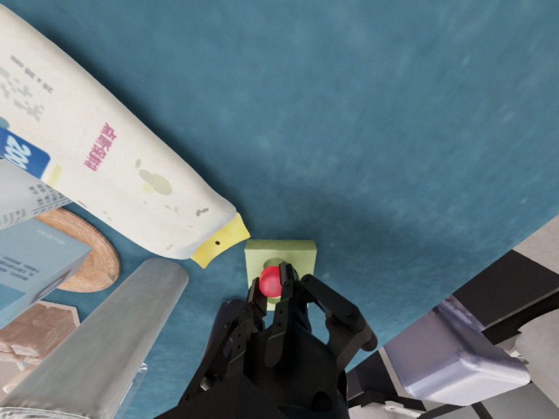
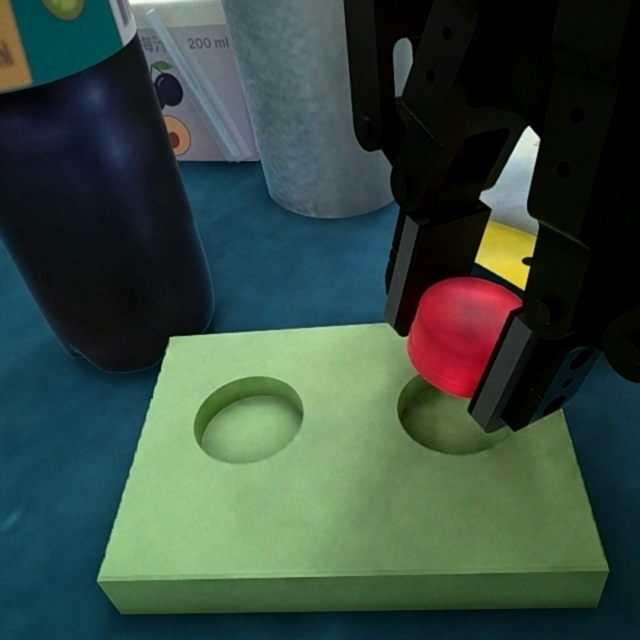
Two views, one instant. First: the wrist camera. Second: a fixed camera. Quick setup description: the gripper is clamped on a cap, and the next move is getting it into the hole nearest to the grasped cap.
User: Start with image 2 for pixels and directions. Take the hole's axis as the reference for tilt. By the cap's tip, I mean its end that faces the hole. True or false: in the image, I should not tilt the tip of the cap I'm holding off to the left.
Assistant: True
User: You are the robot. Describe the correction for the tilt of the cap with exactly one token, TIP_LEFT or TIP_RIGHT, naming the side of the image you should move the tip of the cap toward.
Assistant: TIP_RIGHT
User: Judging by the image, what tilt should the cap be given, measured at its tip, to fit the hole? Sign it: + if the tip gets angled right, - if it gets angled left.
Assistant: 14°
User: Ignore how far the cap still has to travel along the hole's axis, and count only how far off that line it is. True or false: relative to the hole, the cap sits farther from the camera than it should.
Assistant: True
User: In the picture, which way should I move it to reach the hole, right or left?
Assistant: left
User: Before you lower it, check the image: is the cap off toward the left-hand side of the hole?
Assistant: No
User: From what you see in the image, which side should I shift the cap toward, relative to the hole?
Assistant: The left
